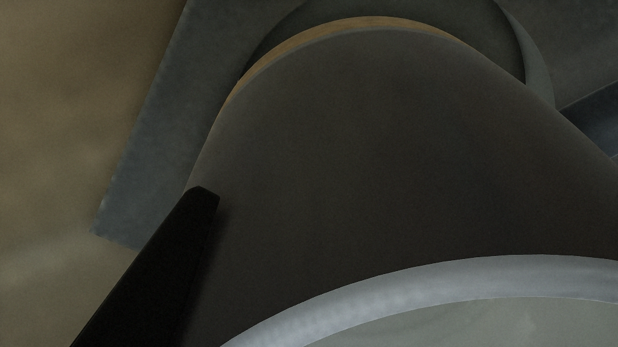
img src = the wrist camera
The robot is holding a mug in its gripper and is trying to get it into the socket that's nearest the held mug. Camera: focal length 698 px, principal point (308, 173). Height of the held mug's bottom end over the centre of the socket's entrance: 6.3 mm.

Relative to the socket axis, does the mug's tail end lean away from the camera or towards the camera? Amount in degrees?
0°

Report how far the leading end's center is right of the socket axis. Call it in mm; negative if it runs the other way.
-7.3

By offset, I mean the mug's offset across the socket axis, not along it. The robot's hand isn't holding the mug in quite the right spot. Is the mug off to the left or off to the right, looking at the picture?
It's off to the left.
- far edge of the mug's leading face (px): (392, 301)
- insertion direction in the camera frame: [0.00, -0.43, 0.90]
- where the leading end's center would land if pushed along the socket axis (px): (362, 161)
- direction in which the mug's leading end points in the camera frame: [-0.02, -0.42, 0.91]
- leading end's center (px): (364, 173)

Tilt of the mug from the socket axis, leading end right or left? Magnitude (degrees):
left, 1°

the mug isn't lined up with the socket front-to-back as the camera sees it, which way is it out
back, away from the camera

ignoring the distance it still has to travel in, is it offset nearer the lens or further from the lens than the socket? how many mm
further from the lens, 3.6 mm
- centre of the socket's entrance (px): (389, 142)
